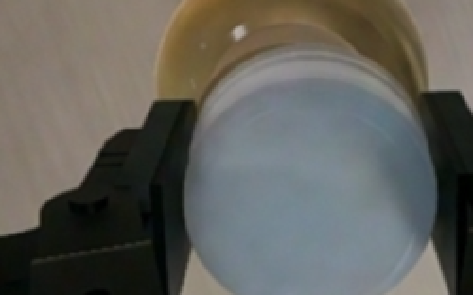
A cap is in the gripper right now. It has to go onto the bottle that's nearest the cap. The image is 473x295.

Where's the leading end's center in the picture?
(309, 156)
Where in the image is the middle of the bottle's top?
(288, 140)
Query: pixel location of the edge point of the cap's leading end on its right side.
(425, 159)
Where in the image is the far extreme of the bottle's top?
(285, 235)
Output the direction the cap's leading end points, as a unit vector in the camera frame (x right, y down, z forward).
[-0.05, -0.19, 0.98]
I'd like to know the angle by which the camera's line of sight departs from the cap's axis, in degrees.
22.1
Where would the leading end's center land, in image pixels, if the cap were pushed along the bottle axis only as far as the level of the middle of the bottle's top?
(309, 149)
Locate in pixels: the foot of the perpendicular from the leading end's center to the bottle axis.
(288, 147)
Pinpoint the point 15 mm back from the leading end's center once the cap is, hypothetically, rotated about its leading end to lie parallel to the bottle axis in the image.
(309, 185)
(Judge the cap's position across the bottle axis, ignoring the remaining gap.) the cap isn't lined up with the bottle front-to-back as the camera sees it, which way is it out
back, away from the camera
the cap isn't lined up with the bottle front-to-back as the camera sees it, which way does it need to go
forward, toward the camera
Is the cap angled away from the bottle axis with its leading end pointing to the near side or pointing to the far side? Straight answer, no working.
near side
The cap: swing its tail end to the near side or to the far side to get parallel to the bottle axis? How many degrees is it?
4.5° to the near side
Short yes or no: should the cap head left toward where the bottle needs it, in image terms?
Yes
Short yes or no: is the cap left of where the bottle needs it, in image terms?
No
